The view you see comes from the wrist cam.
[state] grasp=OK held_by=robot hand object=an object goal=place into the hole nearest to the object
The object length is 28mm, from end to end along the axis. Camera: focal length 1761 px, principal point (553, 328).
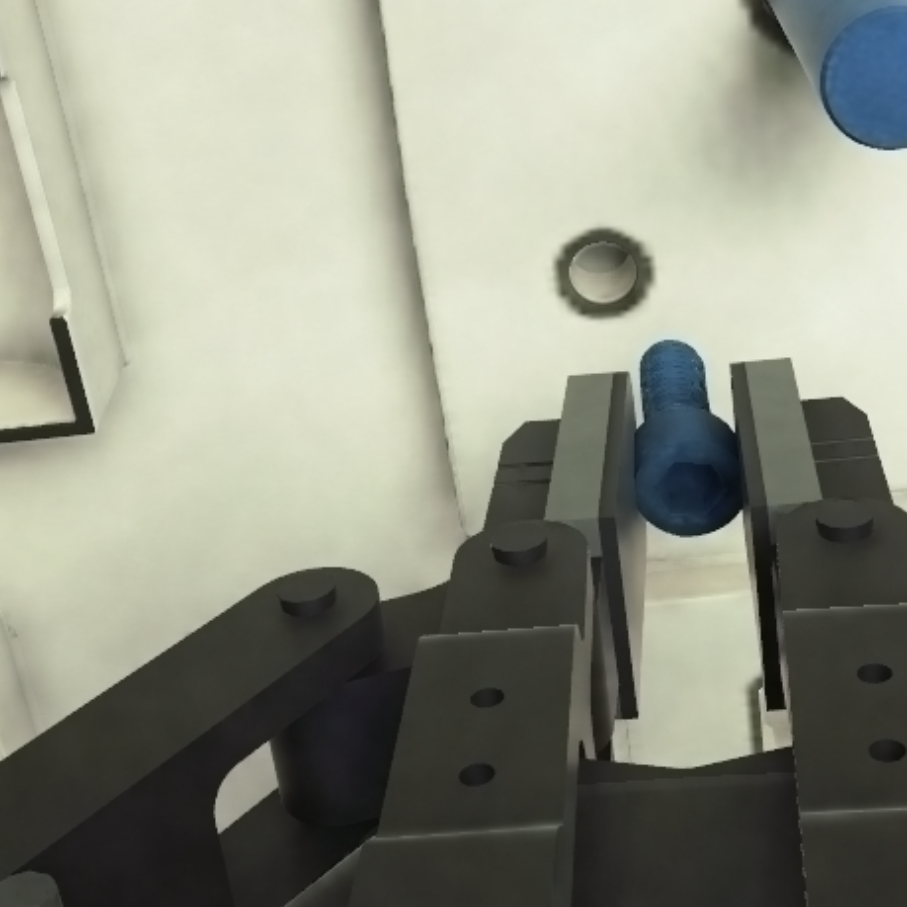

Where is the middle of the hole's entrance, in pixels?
(603, 274)
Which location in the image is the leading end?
(671, 367)
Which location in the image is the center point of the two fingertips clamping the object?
(687, 472)
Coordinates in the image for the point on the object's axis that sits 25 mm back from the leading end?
(688, 476)
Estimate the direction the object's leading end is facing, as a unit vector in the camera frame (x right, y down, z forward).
[-0.01, -0.45, 0.89]
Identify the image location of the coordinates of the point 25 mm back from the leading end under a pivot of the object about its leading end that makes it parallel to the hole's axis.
(694, 476)
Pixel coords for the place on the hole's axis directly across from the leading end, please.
(615, 356)
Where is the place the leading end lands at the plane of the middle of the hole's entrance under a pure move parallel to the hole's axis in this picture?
(654, 285)
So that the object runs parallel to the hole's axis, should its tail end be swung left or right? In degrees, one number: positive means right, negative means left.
1
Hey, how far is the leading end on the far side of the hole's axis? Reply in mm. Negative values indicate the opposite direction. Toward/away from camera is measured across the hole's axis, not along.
3
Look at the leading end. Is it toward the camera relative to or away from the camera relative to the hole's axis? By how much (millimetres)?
away, 3 mm
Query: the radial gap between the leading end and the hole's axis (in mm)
7 mm
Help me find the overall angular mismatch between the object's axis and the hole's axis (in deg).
1 degree
